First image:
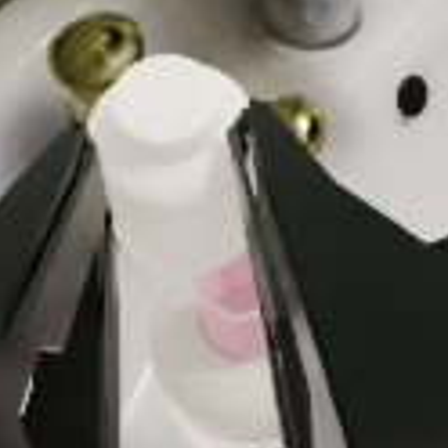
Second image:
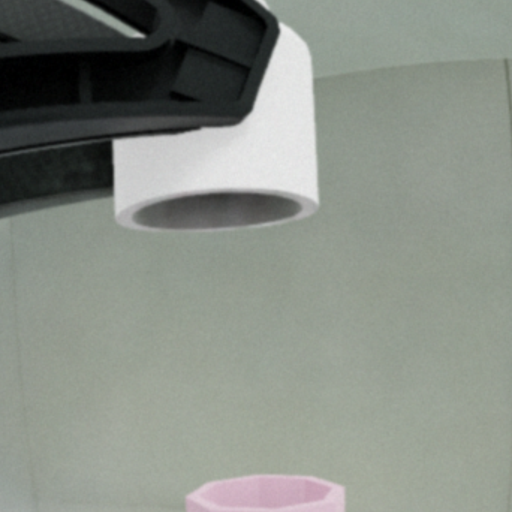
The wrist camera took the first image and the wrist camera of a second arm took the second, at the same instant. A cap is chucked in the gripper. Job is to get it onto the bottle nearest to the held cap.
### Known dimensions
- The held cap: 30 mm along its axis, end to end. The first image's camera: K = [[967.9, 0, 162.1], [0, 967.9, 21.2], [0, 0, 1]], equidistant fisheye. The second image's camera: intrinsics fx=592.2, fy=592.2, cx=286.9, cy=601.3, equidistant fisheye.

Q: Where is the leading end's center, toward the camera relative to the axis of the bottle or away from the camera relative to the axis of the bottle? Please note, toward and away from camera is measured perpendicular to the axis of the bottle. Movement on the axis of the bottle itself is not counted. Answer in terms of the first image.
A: toward
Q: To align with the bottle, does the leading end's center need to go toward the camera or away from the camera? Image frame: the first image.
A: away
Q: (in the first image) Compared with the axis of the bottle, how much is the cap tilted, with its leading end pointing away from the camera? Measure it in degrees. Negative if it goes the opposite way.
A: +1
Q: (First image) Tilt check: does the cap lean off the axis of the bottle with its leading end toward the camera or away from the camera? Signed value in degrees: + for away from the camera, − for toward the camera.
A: +1
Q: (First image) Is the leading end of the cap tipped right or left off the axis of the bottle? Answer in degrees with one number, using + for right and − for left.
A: -1
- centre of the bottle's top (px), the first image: [240, 276]
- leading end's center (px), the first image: [186, 205]
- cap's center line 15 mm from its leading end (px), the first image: [175, 154]
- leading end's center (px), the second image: [216, 212]
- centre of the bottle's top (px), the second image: [265, 490]
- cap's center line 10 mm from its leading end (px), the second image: [214, 137]
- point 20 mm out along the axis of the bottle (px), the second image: [258, 316]
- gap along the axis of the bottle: 33.5 mm
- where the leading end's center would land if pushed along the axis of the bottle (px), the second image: [228, 482]
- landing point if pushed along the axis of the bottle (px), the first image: [208, 293]
